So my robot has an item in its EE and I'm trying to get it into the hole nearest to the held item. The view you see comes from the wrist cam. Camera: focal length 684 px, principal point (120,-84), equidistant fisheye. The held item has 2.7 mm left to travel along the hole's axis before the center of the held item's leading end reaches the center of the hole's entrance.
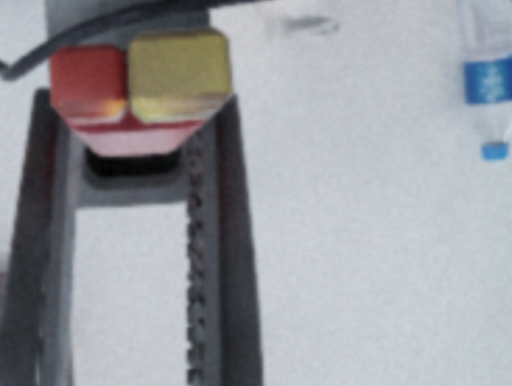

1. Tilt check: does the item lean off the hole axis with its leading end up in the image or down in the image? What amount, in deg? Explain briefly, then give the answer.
Leading end at (134,131)
50 mm back along its center line: (136,104)
If it were straight, that would be at (132,167)
The difference has a component of 62.8 px up in the image
At about 6.56 px/mm, that's 62.8 / 6.56 = 9.6 mm
Its rear end leans asin(9.6 / 50) = 11° that way, so its leading end points down in the image
Answer: 11 degrees down

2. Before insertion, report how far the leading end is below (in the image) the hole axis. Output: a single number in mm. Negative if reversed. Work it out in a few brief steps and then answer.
Leading end at (134,131), hole at (132,159)
Gap along the axis ≈ 2.7 mm
Pushed straight in, it lands at (135,130)
Its miss has a component of 29.7 px up in the image
Scale that way ≈ 4.34 px/mm
Offset = 29.7 / 4.34 = 6.8 mm
Answer: -6.8

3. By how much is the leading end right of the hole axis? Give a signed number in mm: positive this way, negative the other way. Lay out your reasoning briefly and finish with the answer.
Leading end at (134,131), hole at (132,159)
Gap along the axis ≈ 2.7 mm
Pushed straight in, it lands at (135,130)
Its miss has a component of 2.9 px right
Scale that way ≈ 4.46 px/mm
Offset = 2.9 / 4.46 = 0.7 mm
Answer: 0.7

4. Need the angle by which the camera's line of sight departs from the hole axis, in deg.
9

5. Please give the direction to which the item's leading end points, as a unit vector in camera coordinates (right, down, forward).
[0.02, 0.39, 0.92]

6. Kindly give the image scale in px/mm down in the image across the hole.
4.3

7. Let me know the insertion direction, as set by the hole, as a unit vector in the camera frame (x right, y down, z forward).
[0.03, 0.20, 0.98]
